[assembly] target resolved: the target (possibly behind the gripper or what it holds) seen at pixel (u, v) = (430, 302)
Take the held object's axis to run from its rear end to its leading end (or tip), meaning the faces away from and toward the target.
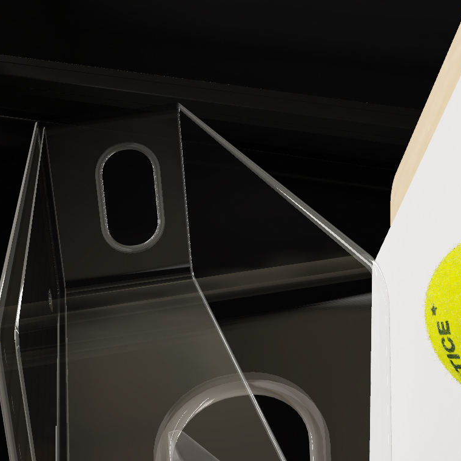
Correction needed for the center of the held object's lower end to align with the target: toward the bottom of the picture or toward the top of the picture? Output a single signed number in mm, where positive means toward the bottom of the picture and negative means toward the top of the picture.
+0.5
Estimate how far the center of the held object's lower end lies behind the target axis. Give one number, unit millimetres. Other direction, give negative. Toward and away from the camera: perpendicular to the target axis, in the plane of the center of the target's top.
-8.5
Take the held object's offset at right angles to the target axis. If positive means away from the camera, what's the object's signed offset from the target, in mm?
-8.5 mm
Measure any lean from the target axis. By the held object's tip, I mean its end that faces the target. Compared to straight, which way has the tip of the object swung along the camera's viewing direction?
Away from the camera
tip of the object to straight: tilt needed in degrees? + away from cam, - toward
-11°
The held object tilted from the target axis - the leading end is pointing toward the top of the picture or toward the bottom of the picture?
up
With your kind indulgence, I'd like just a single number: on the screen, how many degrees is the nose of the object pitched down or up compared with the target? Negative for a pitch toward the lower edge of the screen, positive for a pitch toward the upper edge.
+16°
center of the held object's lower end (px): (242, 272)
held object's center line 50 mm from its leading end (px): (107, 292)
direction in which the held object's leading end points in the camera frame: [0.98, -0.12, 0.17]
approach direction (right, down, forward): [0.99, 0.14, -0.06]
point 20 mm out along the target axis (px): (376, 294)
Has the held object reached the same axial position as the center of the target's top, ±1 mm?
no
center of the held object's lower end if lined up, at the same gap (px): (241, 274)
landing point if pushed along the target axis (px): (436, 302)
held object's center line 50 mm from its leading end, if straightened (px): (110, 252)
